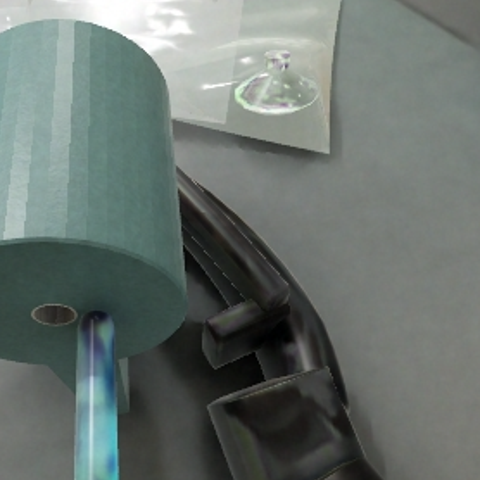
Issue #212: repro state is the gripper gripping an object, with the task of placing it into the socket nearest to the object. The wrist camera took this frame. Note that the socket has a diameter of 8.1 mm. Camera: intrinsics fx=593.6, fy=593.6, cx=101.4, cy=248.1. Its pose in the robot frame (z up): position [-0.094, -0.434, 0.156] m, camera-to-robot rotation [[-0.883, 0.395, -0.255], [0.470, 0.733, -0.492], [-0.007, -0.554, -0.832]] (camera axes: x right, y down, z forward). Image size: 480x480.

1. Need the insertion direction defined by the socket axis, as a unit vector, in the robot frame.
[-0.47, -0.88, 0.00]

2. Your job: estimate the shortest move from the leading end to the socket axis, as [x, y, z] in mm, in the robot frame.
[7.2, -3.9, 0.1]

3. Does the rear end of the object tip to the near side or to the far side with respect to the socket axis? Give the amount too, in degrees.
5° to the near side

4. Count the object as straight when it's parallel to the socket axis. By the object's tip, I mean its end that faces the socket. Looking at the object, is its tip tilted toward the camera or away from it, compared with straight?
away

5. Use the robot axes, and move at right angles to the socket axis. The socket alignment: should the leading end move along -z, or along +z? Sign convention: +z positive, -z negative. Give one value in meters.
0.0001
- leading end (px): [95, 317]
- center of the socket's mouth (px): [54, 315]
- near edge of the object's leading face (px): [96, 308]
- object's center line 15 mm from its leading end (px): [96, 388]
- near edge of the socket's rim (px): [54, 305]
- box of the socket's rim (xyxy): [33, 305, 75, 324]
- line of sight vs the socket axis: 63°
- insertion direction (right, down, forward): [0.00, -0.83, 0.55]
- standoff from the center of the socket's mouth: 0.0006 m
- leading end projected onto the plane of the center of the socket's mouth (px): [96, 315]
